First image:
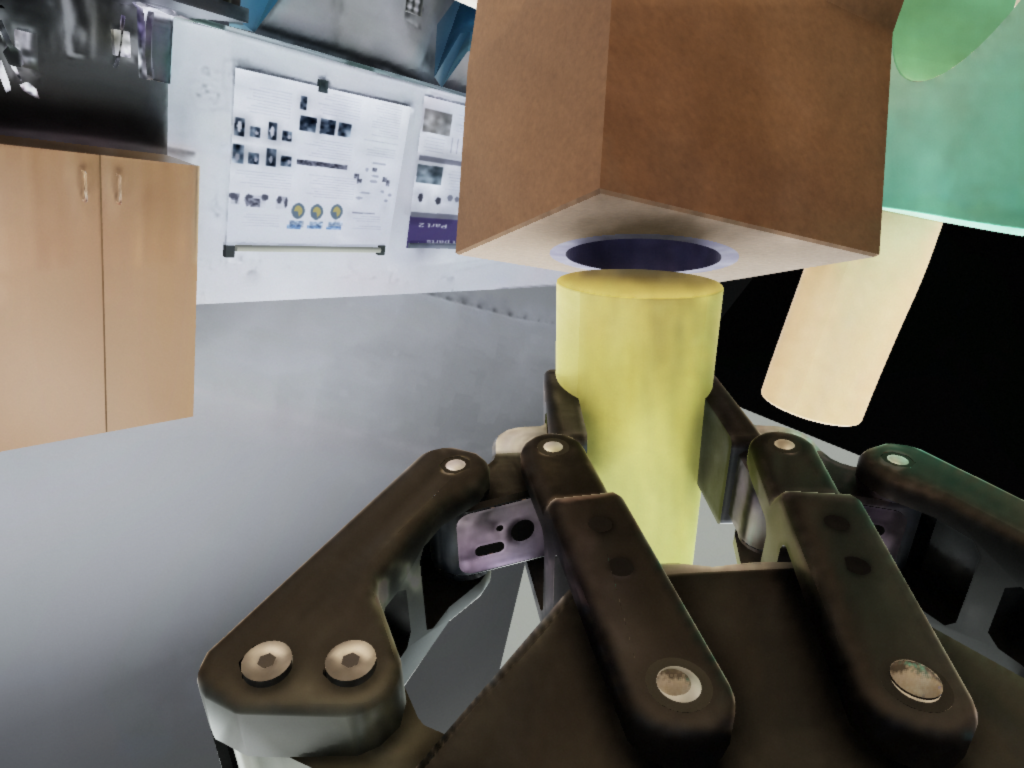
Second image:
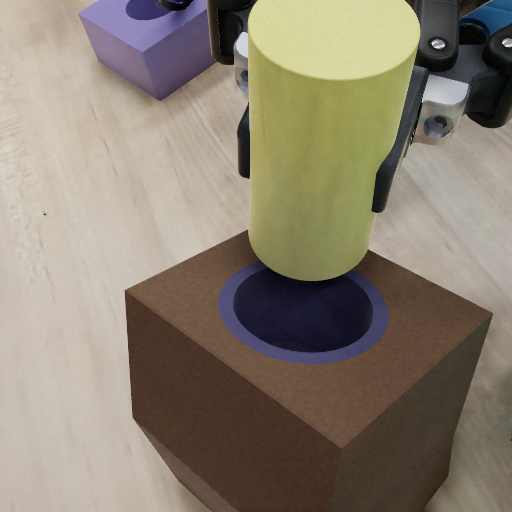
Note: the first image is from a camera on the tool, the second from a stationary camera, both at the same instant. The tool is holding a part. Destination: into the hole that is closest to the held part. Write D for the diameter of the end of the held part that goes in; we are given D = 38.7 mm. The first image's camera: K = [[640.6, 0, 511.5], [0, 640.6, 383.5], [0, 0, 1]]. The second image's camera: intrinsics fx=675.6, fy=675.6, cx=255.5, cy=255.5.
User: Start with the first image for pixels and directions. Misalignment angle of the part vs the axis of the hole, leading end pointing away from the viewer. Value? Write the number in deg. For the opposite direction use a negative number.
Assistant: -20
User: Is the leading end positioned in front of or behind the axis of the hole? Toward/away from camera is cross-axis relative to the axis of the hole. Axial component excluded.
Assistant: In front
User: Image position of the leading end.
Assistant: [637, 281]
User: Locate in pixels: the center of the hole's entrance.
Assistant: [641, 257]
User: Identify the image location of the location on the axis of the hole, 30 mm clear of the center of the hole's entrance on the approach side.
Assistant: [634, 369]
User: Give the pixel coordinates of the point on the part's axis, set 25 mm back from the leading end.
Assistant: [630, 383]
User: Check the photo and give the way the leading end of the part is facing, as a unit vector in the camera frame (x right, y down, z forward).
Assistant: [0.00, -0.94, -0.33]
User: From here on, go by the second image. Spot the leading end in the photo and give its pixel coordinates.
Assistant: [309, 230]
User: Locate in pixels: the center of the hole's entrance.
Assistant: [303, 304]
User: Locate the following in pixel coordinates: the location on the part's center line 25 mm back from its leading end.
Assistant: [315, 175]
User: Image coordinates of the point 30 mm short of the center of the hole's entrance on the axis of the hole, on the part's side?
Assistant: [314, 215]
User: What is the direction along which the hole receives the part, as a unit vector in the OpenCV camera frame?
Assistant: [-0.06, 0.83, 0.56]
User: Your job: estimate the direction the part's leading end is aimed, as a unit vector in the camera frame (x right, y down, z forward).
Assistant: [-0.01, 0.59, 0.80]
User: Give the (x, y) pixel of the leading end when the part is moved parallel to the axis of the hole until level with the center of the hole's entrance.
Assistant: [306, 259]
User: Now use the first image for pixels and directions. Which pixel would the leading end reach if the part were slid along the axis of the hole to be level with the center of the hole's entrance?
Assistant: [640, 235]
